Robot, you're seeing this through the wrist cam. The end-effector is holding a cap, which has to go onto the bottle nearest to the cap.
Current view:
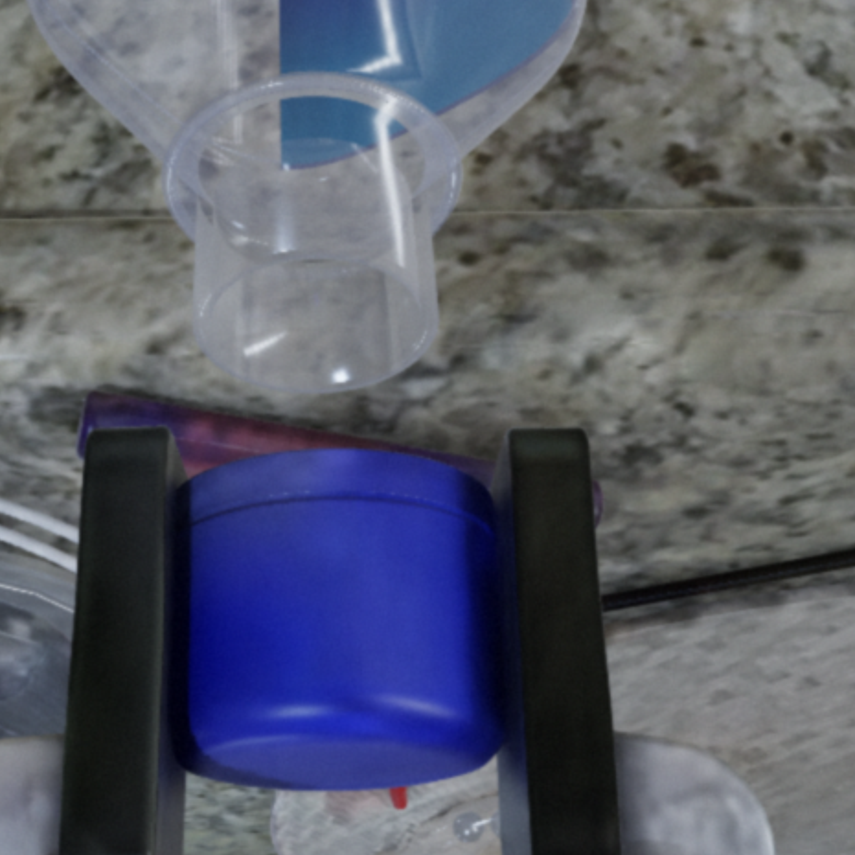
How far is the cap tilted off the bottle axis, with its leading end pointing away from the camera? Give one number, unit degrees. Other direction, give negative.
-8

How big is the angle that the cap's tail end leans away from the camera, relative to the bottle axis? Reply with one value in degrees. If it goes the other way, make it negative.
8

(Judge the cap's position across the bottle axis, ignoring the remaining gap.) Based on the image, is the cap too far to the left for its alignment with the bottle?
No

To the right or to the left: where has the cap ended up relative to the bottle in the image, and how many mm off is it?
To the right, 1 mm

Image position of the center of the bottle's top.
(315, 326)

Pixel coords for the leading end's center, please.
(328, 510)

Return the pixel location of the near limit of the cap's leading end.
(327, 446)

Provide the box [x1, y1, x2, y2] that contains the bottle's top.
[192, 247, 439, 394]

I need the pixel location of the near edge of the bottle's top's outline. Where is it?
(313, 246)

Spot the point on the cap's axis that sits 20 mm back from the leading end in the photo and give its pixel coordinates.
(333, 726)

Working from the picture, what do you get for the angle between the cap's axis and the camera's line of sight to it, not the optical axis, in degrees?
70°

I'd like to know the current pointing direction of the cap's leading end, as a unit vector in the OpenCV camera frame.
[-0.01, -0.89, 0.45]

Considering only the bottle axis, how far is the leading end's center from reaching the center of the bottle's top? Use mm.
21 mm

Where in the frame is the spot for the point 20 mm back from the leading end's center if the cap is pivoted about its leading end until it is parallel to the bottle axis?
(333, 717)

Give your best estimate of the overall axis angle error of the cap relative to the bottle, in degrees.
8°
